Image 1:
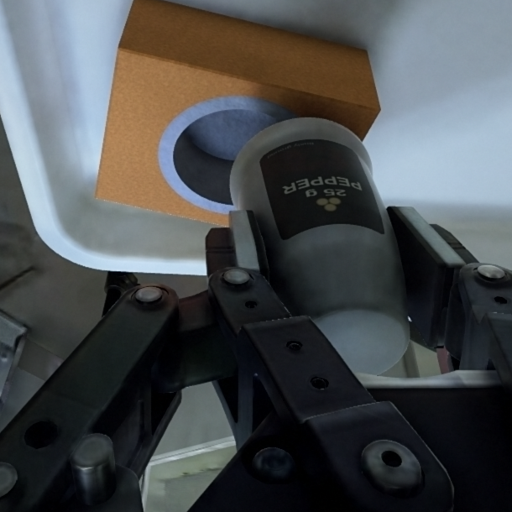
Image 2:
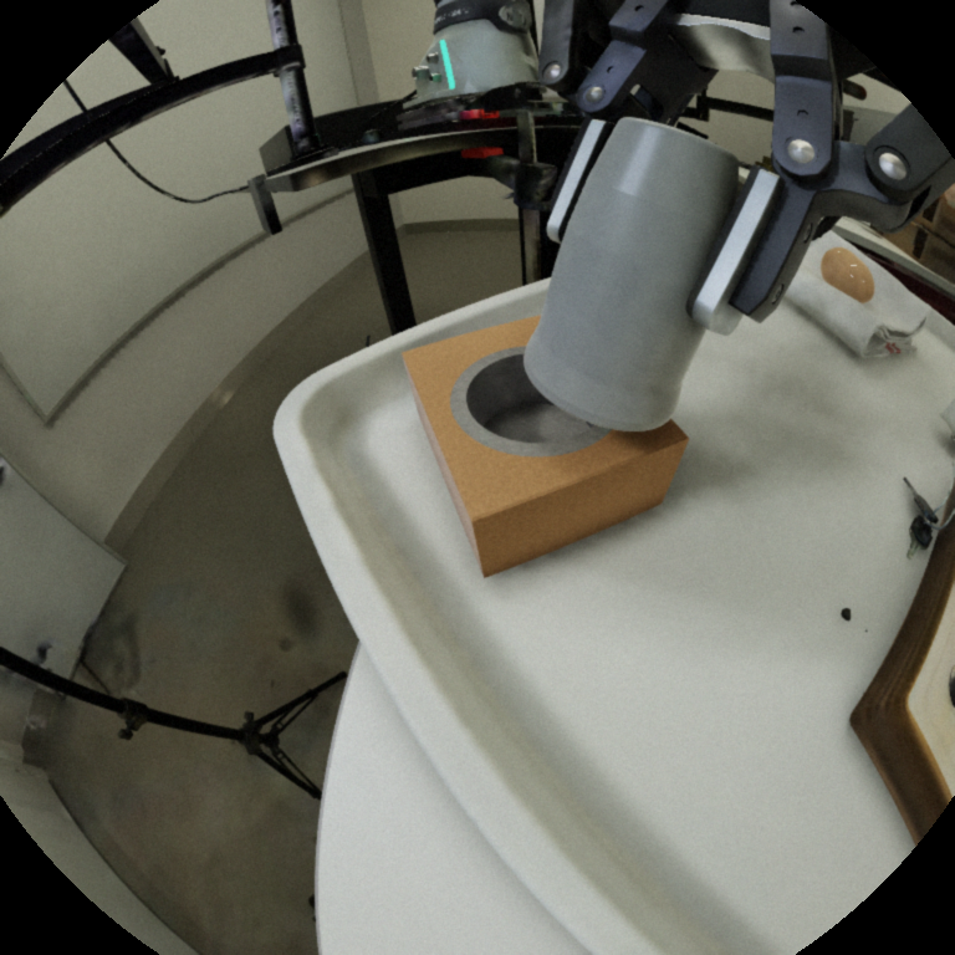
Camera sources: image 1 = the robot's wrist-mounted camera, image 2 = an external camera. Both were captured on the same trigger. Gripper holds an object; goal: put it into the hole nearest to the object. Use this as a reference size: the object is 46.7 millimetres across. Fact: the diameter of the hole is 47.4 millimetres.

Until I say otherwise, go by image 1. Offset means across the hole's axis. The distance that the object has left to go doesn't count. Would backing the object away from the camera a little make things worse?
No
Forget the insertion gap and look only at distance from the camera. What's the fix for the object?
Move it away from the camera.
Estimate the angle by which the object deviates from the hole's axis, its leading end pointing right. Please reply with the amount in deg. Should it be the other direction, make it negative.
-6
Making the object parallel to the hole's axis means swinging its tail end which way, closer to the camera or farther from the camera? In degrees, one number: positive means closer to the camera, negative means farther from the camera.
-10
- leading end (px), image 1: (299, 178)
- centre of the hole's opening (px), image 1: (237, 161)
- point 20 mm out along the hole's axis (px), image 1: (235, 201)
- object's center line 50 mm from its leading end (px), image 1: (330, 286)
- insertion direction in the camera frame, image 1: [0.09, -0.69, 0.72]
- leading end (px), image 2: (601, 377)
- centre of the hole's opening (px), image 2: (536, 391)
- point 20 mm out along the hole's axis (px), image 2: (536, 341)
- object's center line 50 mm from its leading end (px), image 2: (657, 211)
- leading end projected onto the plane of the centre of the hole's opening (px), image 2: (596, 415)
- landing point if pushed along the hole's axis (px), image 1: (297, 148)
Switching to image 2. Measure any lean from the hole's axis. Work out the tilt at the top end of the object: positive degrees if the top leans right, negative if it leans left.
+11°
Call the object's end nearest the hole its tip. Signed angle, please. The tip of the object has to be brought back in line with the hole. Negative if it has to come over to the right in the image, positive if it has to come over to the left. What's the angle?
-11°
